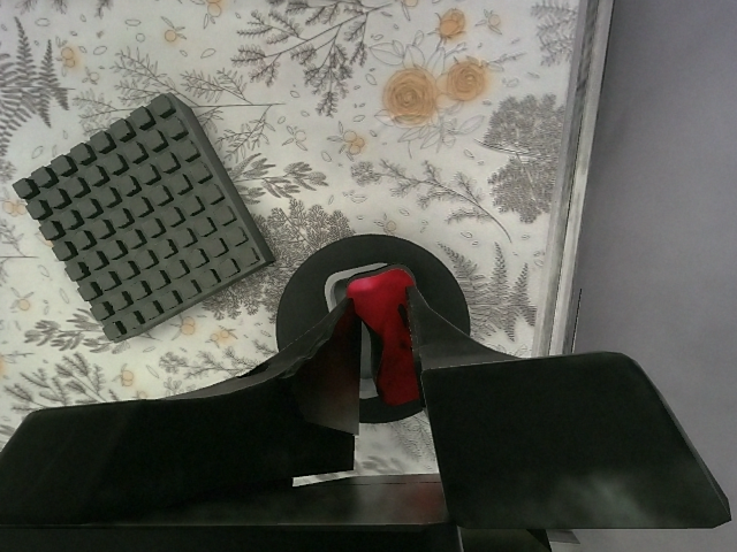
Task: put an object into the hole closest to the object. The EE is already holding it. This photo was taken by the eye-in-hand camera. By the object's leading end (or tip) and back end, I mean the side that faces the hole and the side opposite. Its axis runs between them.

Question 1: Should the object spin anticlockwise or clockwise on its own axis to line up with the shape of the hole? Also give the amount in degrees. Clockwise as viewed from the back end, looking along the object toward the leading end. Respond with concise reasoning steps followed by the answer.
Across its leading end, its midline runs from (359, 334) to (425, 316)
Matched to the hole, that would run from (358, 332) to (425, 318)
So it's rolled about 3° anticlockwise
Final answer: Clockwise, 3 deg

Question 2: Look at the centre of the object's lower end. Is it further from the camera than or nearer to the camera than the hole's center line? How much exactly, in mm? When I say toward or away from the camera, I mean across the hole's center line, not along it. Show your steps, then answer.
Leading end at (391, 325), hole at (372, 332)
Gap along the axis ≈ 8.6 mm
Pushed straight in, it lands at (391, 322)
Its miss has a component of 8.6 px nearer to the camera
Scale that way ≈ 1.5 px/mm
Offset = 8.6 / 1.5 = 5.7 mm
Final answer: Nearer, 5.7 mm

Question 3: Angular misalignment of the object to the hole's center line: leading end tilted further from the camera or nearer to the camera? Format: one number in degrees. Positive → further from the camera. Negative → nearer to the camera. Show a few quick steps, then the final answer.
Leading end at (391, 325)
20 mm back along its center line: (394, 339)
If it were straight, that would be at (394, 336)
The difference has a component of 3.3 px further from the camera
At about 1.8 px/mm, that's 3.3 / 1.8 = 1.8 mm
Its back end leans asin(1.8 / 20) = 5° that way, so its leading end points nearer to the camera
Final answer: -5

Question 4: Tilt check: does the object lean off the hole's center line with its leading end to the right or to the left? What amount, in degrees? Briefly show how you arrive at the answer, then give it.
Leading end at (391, 325)
20 mm back along its center line: (394, 339)
If it were straight, that would be at (394, 336)
The difference has a component of 0.6 px to the left
At about 1.85 px/mm, that's 0.6 / 1.85 = 0.3 mm
Its back end leans asin(0.3 / 20) = 1° that way, so its leading end points to the right
Final answer: Right, 1 deg

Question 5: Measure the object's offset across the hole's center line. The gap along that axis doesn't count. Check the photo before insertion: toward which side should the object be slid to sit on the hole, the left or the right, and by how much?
The left, 12.8 mm

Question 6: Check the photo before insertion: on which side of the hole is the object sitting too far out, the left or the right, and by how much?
The right, 12.8 mm
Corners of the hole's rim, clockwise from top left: (325, 282), (392, 267), (417, 380), (353, 394)
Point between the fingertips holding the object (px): (378, 286)
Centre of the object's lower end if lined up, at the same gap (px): (372, 336)
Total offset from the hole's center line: 14.0 mm
